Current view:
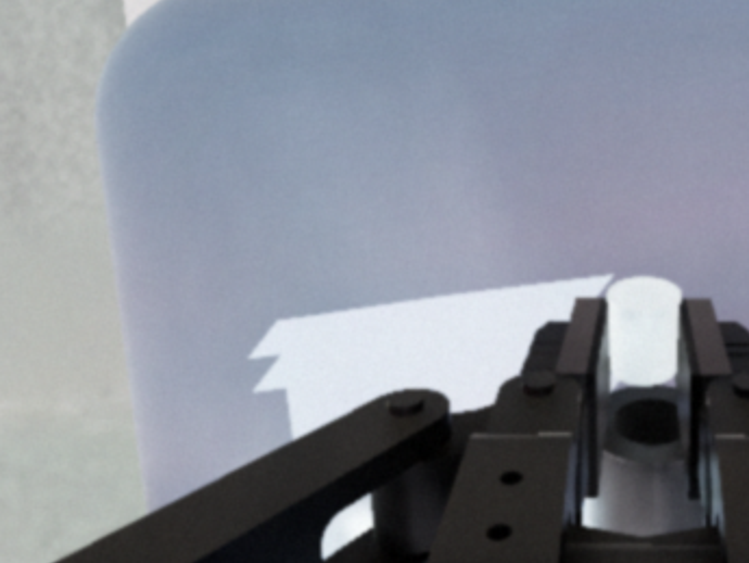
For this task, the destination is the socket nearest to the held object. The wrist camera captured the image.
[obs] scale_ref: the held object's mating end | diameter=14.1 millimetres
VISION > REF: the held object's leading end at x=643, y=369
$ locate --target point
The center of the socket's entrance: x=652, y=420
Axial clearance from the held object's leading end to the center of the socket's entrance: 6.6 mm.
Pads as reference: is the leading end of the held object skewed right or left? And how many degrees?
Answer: 0 degrees
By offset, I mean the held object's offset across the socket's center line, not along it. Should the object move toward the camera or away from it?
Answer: toward
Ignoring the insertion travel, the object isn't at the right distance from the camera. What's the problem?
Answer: It's too far from the camera.
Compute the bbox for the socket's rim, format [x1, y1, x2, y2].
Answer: [613, 398, 691, 444]
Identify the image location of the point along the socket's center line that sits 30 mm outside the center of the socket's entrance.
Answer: x=654, y=281
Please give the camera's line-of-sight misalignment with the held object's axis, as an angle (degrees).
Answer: 58
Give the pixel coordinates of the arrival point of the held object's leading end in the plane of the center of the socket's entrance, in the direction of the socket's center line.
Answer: x=643, y=397
